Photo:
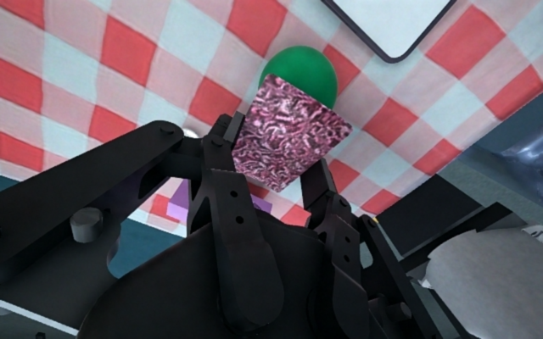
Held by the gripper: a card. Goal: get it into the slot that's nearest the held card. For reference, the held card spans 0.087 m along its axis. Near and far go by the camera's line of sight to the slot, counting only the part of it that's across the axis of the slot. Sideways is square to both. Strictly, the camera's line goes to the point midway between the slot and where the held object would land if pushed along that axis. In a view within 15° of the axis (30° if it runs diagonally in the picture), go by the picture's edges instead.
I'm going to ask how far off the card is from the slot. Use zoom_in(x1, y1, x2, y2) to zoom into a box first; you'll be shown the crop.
zoom_in(180, 50, 350, 220)
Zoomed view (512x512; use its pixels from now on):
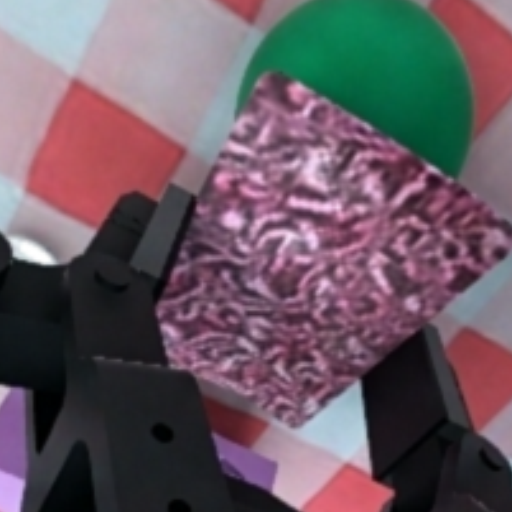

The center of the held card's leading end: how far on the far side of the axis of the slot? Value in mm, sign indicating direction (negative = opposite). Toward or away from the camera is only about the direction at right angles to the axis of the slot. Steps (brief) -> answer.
Leading end at x=212, y=385, slot at x=171, y=437
Gap along the axis ≈ 41.8 mm
Pushed straight in, it lands at x=166, y=445
Its miss has a component of 9.8 px towards the camera
Scale that way ≈ 2.57 px/mm
Offset = 9.8 / 2.57 = 3.8 mm
So: -3.8

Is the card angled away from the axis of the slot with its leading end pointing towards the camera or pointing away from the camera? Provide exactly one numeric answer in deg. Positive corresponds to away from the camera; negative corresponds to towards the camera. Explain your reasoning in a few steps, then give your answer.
If it were straight, the card would be seen about 38° from end-on
It's seen about 38° from end-on
Its rear end leans 38 - 38 = 0°
So: 0

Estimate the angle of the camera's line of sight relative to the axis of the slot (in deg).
31°

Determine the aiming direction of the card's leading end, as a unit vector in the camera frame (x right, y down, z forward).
[-0.47, 0.51, 0.72]

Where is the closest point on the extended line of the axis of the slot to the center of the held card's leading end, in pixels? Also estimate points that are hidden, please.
x=217, y=376
